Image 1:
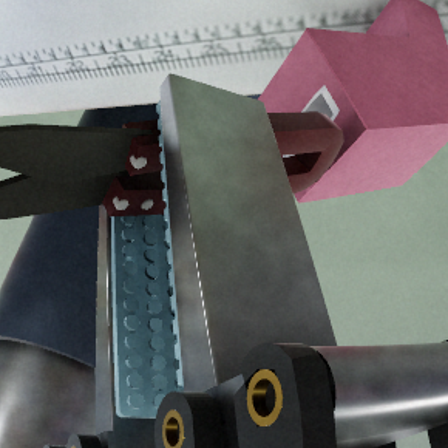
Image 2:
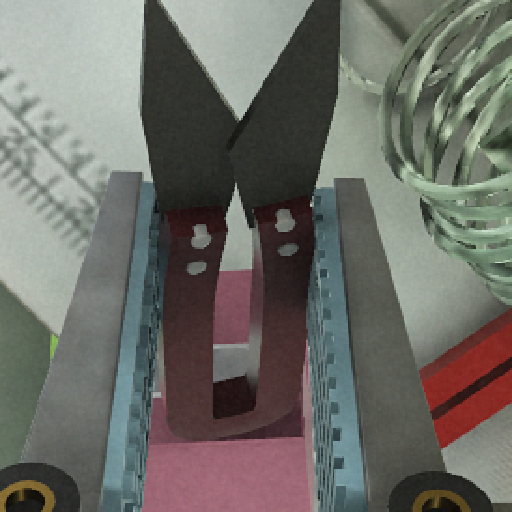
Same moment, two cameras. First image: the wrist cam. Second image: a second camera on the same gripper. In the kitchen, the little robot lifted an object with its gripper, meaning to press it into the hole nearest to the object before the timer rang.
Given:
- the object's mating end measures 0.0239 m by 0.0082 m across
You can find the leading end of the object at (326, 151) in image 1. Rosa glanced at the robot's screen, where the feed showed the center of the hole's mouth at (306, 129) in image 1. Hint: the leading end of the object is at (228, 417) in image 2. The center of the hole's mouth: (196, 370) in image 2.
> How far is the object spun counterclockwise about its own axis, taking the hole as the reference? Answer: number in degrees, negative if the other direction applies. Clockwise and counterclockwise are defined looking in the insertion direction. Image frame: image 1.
13
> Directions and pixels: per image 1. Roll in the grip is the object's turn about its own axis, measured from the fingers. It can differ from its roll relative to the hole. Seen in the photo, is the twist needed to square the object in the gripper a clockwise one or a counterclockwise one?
It's a clockwise twist.
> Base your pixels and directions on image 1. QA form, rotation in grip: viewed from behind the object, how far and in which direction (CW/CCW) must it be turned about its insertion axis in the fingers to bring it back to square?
14° CW
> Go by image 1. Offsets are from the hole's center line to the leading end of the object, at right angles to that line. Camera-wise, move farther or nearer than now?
Farther
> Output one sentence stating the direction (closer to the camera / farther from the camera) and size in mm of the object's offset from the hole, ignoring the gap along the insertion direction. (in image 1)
The object is 13 mm closer to the camera.
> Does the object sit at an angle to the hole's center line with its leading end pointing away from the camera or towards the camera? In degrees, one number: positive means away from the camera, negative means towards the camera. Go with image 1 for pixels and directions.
8
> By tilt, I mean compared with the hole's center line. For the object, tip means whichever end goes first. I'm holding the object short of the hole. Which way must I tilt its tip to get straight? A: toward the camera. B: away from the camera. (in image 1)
A
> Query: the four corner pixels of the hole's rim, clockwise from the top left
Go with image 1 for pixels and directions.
(320, 91), (334, 115), (292, 164), (281, 141)
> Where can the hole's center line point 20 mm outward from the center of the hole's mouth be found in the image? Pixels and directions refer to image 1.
(254, 132)
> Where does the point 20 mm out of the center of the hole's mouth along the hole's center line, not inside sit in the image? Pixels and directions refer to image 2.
(184, 310)
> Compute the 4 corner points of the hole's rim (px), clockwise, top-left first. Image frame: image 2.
(134, 352), (260, 346), (261, 387), (131, 394)
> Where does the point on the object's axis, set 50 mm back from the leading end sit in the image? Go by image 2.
(234, 272)
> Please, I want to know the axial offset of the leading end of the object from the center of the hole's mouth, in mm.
4 mm
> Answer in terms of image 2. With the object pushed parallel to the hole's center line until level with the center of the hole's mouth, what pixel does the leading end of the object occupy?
(230, 428)
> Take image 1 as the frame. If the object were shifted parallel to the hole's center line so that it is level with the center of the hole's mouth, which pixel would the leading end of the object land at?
(336, 150)
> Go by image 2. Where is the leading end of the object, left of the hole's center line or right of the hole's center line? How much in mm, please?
Right, 4 mm
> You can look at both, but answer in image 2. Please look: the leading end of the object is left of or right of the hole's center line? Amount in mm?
Right, 4 mm
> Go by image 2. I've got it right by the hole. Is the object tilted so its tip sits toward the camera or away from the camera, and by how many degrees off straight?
Tip away from the camera, 6°
